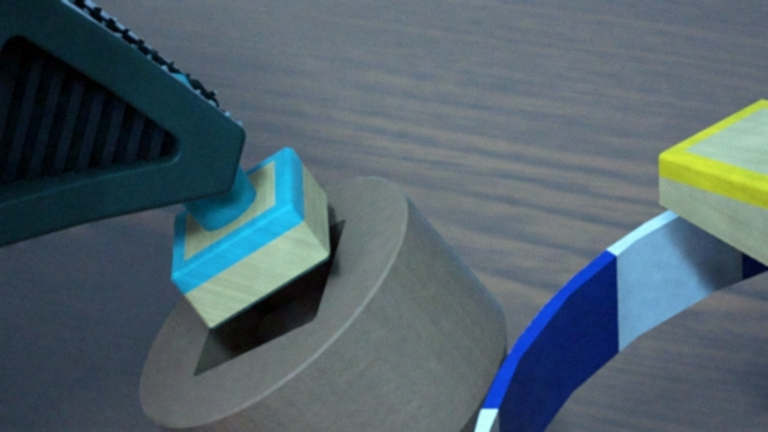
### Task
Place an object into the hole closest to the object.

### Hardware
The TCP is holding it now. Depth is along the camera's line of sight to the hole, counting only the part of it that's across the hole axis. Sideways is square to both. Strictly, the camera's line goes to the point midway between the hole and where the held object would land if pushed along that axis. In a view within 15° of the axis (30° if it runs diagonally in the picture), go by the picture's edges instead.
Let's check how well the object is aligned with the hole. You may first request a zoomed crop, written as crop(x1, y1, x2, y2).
crop(90, 90, 420, 420)
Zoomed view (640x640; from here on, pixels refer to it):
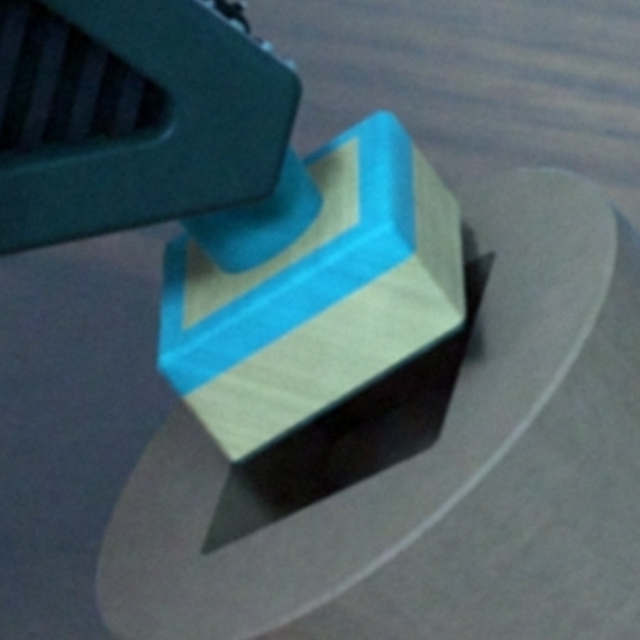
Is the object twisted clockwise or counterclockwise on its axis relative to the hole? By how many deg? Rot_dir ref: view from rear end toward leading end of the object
Counterclockwise, 18.4°
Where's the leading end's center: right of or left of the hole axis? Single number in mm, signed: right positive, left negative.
5.1
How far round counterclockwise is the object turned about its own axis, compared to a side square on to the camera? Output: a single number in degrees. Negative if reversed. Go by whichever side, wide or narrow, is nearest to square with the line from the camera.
-15.0
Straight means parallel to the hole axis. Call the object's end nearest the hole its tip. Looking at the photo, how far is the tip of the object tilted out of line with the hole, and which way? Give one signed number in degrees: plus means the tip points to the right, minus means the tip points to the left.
-4.7°
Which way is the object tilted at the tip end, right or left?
Left
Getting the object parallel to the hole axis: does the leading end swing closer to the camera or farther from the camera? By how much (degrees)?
Farther, 2.0°
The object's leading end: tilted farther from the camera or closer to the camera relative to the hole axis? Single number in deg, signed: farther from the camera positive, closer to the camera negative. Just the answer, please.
-2.0
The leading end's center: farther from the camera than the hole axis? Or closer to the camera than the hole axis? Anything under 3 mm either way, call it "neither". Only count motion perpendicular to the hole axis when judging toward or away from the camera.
Closer
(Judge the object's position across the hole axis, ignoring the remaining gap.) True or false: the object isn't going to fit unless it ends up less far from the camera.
False
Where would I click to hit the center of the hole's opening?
(349, 402)
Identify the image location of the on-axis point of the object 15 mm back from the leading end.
(275, 237)
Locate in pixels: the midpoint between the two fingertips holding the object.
(278, 100)
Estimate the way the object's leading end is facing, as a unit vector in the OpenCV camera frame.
[0.55, 0.75, 0.38]
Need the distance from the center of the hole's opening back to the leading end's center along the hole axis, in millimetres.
8.2 mm
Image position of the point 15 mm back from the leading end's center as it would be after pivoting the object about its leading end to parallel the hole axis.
(268, 245)
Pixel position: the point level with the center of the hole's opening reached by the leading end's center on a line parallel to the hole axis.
(395, 386)
